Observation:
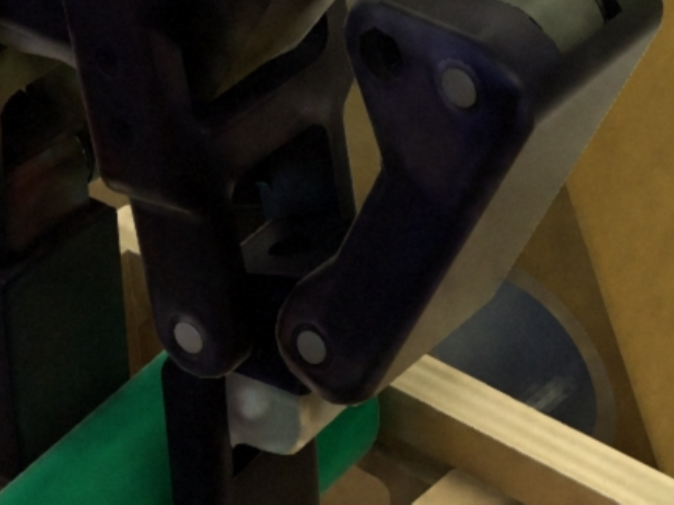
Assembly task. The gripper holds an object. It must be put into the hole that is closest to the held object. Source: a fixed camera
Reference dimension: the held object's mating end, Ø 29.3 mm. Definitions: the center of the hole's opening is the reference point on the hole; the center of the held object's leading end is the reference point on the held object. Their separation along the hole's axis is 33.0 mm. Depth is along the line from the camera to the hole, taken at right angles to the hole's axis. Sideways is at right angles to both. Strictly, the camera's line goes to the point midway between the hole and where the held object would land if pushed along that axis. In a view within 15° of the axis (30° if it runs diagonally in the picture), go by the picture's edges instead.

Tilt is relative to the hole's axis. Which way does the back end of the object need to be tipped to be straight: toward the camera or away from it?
The back end needs to be tipped away from the camera.
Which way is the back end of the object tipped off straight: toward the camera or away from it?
The back end is tipped toward the camera.
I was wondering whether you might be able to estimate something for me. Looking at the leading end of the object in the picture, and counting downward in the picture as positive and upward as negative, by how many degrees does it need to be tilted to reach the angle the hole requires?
+4°
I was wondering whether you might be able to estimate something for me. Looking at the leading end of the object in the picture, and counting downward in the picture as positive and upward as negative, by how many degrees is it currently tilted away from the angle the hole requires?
-4°
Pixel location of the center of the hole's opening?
(512, 366)
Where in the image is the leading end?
(299, 371)
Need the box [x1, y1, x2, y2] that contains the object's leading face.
[218, 282, 383, 458]
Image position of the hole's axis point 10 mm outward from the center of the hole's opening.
(469, 402)
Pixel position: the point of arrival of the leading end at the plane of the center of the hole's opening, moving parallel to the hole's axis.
(451, 253)
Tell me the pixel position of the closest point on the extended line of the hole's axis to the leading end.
(364, 490)
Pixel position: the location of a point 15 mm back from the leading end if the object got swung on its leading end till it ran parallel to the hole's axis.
(224, 430)
